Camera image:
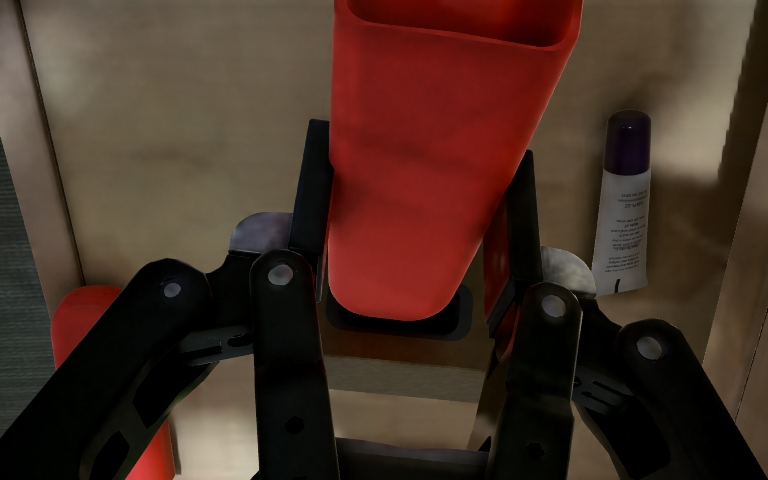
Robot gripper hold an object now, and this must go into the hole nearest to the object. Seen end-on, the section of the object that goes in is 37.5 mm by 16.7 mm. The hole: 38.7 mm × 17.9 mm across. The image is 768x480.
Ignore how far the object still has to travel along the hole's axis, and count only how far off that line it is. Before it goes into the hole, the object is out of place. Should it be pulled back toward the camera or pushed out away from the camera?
Pushed out
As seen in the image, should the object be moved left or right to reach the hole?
Right
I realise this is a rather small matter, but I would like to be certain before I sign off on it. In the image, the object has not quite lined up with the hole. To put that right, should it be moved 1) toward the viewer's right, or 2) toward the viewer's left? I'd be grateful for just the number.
1
